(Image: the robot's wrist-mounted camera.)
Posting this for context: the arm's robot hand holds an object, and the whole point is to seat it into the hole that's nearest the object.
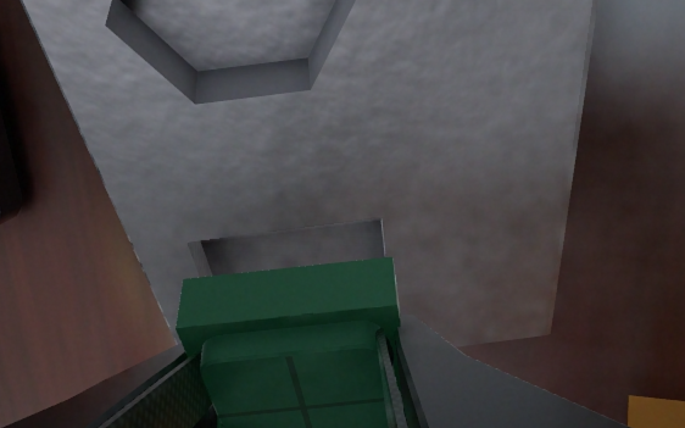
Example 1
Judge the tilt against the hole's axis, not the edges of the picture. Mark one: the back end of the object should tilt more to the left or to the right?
right
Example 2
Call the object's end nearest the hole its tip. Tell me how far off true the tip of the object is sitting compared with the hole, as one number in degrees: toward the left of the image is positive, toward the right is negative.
-3.1°
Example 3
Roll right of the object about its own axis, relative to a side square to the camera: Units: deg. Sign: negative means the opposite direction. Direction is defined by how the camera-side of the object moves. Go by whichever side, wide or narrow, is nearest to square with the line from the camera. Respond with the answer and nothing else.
-9.7
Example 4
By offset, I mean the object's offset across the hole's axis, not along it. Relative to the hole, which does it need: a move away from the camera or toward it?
away
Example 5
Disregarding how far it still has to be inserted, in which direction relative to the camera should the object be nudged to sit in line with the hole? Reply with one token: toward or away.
away
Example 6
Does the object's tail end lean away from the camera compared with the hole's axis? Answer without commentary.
no
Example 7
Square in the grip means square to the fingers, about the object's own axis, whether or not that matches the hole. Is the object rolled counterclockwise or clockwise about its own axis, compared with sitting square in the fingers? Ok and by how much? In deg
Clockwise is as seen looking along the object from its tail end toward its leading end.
counterclockwise, 0.5°
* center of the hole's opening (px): (298, 290)
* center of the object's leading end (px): (304, 333)
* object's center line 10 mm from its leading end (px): (303, 385)
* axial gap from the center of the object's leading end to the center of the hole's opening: 25 mm
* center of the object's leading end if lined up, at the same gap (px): (304, 399)
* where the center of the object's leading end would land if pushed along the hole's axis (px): (298, 221)
